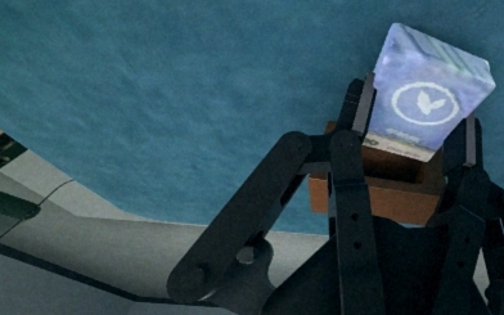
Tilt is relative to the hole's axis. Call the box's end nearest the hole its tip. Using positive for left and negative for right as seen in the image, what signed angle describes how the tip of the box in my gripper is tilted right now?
10°

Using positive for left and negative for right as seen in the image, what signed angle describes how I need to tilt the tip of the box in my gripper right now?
-10°

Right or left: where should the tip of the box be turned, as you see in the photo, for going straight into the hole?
right

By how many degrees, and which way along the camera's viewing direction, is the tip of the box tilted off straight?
7° away from the camera

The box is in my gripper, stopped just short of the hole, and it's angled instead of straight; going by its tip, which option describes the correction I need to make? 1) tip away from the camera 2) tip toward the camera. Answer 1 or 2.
2
